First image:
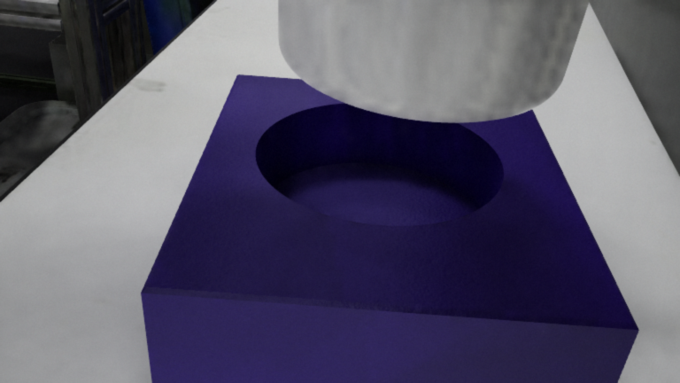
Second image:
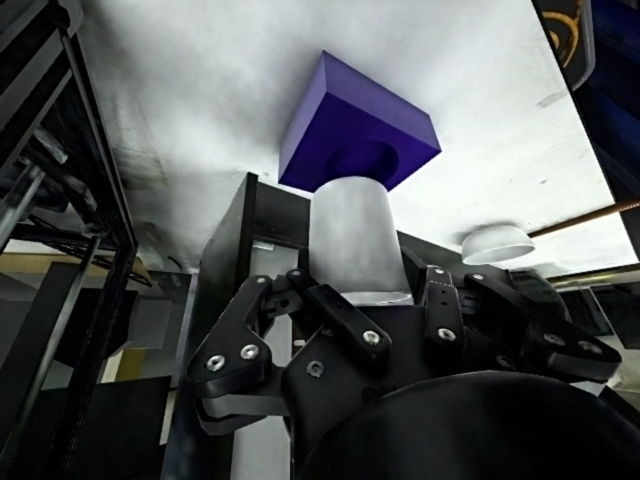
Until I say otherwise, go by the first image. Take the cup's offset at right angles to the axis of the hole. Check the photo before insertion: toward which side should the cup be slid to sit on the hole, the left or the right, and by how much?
The left, 6.6 mm
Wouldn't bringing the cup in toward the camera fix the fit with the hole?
No
